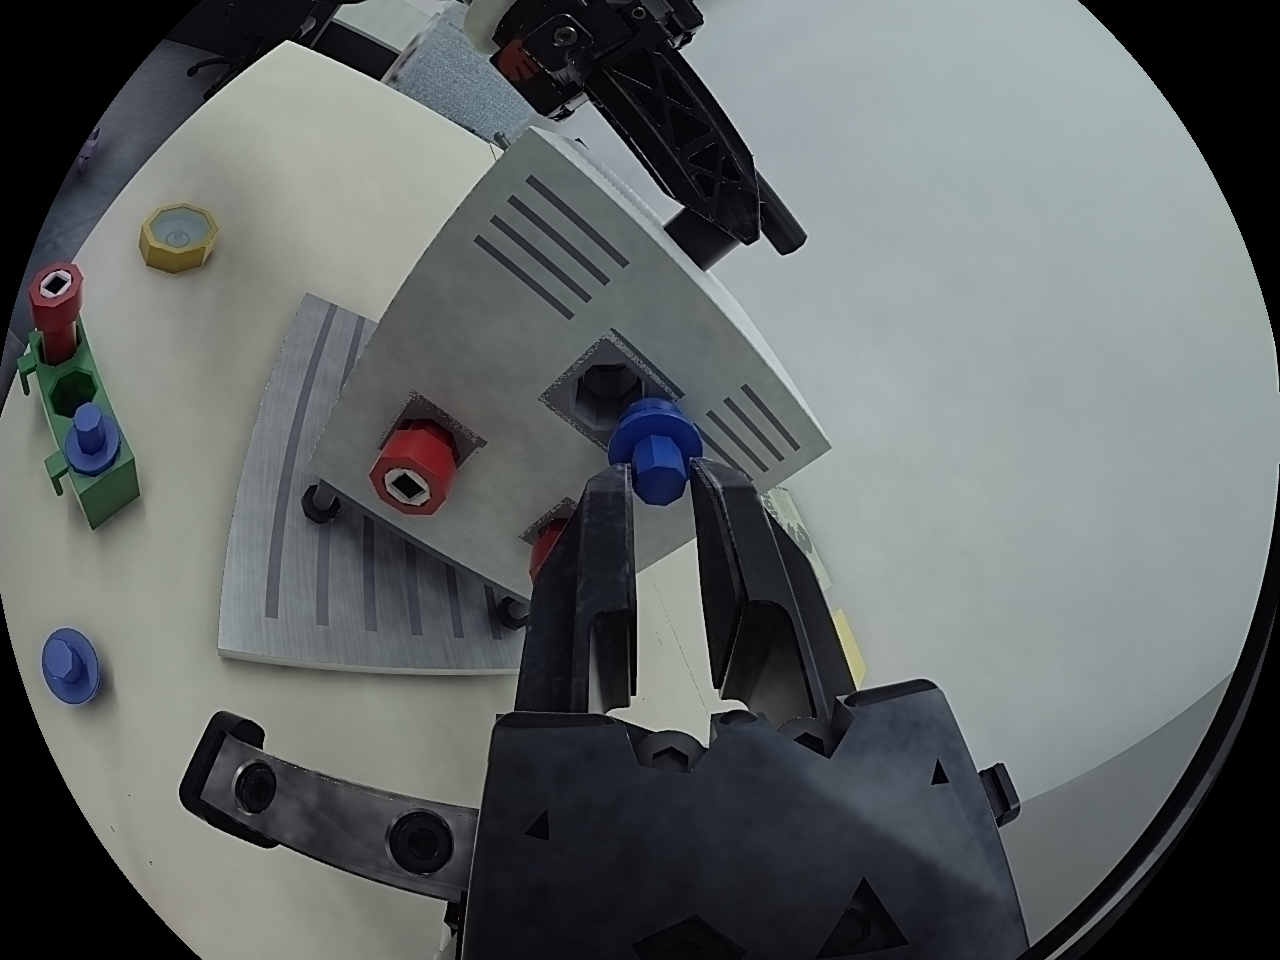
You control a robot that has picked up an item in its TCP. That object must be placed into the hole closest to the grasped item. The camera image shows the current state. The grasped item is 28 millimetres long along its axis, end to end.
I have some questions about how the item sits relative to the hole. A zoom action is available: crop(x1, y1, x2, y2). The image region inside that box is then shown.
crop(510, 210, 800, 500)
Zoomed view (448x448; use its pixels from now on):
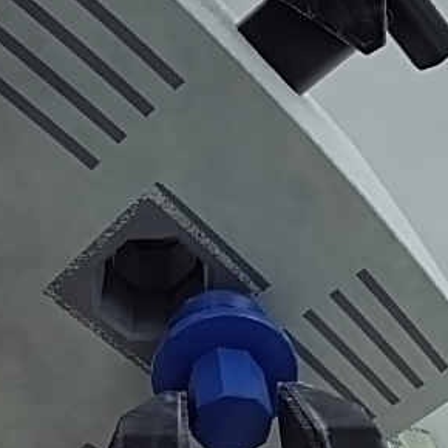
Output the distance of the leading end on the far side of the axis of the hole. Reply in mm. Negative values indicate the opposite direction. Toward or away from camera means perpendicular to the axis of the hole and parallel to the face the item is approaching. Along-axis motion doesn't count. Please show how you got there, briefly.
Leading end at (218,331), hole at (152,289)
Gap along the axis ≈ 2.0 mm
Pushed straight in, it lands at (217,325)
Its miss has a component of 39.2 px further from the camera
Scale that way ≈ 4.87 px/mm
Offset = 39.2 / 4.87 = 8.0 mm
Final answer: 8.0
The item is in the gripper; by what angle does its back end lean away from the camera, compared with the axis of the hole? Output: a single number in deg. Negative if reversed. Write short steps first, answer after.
Leading end at (218,331)
20 mm back along its center line: (227,395)
If it were straight, that would be at (226,405)
The difference has a component of 9.8 px nearer to the camera
At about 5.08 px/mm, that's 9.8 / 5.08 = 1.9 mm
Its back end leans asin(1.9 / 20) = 5° that way, so its leading end points further from the camera
Final answer: -5
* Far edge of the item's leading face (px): (219,373)
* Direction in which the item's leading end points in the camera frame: [-0.05, -0.58, 0.81]
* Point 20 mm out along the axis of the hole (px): (150,358)
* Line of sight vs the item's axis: 29°
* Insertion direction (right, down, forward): [-0.04, -0.66, 0.75]
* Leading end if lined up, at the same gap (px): (152,295)
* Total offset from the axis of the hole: 13.6 mm
